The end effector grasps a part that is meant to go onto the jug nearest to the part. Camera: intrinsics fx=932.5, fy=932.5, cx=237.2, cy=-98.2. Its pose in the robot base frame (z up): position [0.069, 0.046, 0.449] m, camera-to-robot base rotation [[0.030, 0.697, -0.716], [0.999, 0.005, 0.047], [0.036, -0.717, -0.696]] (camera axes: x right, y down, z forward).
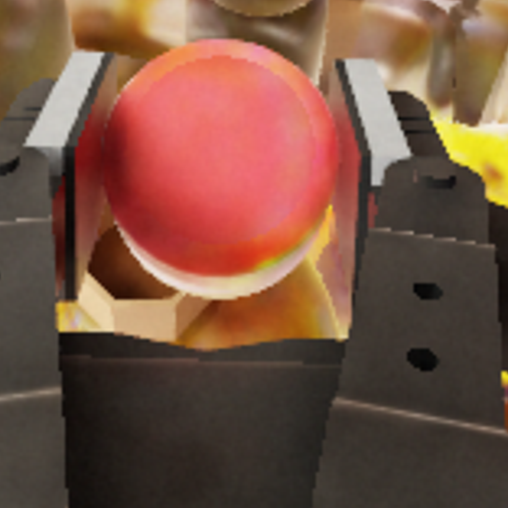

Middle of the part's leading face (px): (220, 184)
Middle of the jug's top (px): (144, 235)
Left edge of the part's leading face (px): (112, 188)
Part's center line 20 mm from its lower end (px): (221, 149)
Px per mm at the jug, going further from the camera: 4.8
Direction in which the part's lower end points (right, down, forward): [-0.02, 0.51, 0.86]
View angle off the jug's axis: 26.3 degrees
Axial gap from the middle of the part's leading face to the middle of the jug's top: 33.9 mm
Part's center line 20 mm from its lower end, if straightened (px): (223, 117)
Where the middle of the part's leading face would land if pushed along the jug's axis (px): (216, 273)

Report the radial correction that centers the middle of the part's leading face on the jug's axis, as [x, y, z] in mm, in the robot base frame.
[-7.9, -14.0, 0.0]

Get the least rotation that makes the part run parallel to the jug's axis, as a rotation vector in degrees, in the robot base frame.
[-1, -15, 0]

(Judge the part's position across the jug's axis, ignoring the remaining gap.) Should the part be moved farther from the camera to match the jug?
Yes

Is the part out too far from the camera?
No

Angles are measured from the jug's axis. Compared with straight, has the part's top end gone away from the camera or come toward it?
Toward

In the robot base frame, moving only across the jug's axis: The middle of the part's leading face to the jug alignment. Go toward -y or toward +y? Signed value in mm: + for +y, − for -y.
-14.0

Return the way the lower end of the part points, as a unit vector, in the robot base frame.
[-0.26, 0.02, -0.97]
